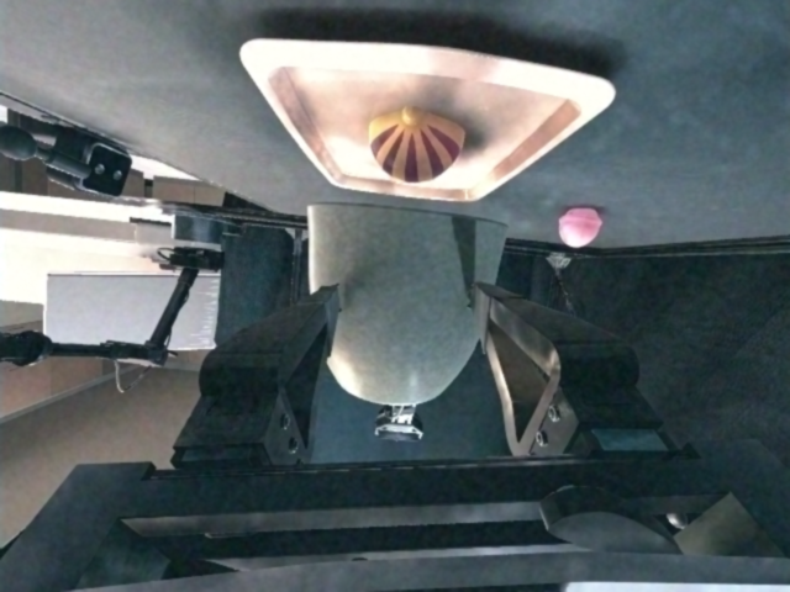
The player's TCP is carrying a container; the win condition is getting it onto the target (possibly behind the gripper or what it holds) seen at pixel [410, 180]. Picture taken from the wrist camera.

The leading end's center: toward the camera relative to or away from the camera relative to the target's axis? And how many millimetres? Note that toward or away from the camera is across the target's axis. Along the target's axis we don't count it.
Can't tell exactly from this view: probably between 1 mm away and 13 mm away. A closer look or another angle would help.

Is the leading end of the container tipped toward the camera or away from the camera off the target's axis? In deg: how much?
toward, 4°

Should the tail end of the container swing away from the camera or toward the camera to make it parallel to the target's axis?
toward

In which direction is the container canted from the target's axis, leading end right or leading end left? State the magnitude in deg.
0°

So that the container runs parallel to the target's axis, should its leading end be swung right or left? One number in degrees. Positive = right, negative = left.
0

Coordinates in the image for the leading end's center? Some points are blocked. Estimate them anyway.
(407, 216)

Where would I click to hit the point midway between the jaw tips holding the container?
(403, 288)

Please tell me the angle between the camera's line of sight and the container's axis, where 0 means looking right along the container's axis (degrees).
86°

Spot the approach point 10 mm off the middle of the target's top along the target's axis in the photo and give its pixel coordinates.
(408, 197)
